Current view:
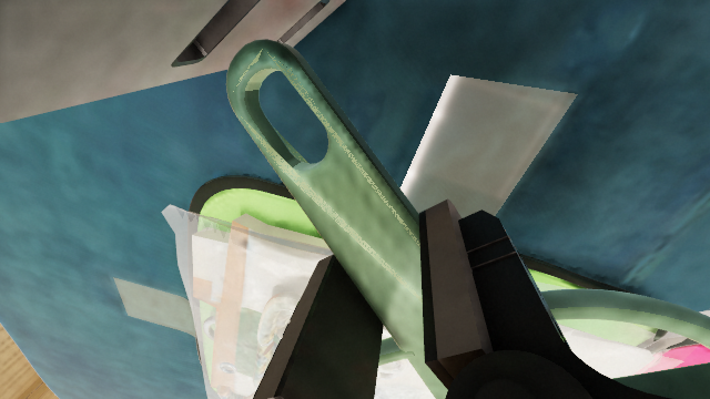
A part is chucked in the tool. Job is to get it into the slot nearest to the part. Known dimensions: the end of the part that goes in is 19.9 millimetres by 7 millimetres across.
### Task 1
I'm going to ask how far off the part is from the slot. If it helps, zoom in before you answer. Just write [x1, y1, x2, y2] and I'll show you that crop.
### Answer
[160, 0, 530, 370]
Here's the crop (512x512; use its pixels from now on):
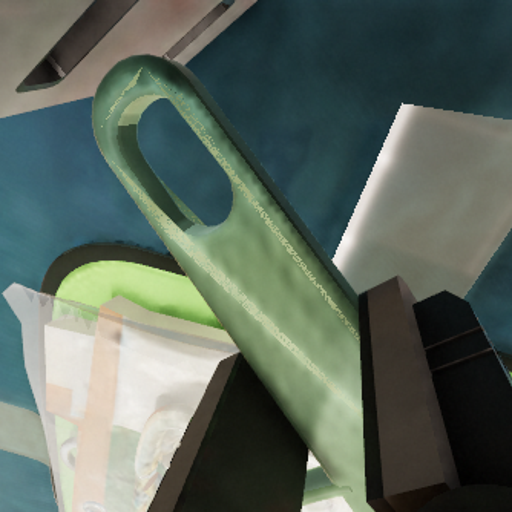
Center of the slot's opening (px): x=86, y=35
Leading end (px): x=119, y=70
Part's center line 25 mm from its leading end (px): x=216, y=214
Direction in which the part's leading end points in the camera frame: [-0.55, -0.81, -0.20]
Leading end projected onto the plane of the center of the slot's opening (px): x=89, y=31
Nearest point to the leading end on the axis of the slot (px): x=115, y=74
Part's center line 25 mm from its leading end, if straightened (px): x=222, y=207
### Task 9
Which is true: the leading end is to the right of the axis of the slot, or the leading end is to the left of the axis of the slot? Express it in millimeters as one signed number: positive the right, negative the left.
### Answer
1
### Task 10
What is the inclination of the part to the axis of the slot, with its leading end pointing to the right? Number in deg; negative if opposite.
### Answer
3
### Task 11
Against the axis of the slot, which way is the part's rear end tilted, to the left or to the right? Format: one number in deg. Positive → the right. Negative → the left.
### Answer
-3
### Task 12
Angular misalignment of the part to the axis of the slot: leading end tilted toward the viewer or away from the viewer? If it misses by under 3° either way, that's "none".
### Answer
Away
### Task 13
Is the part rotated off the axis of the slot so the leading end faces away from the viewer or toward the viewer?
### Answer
Away
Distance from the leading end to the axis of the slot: 1 mm
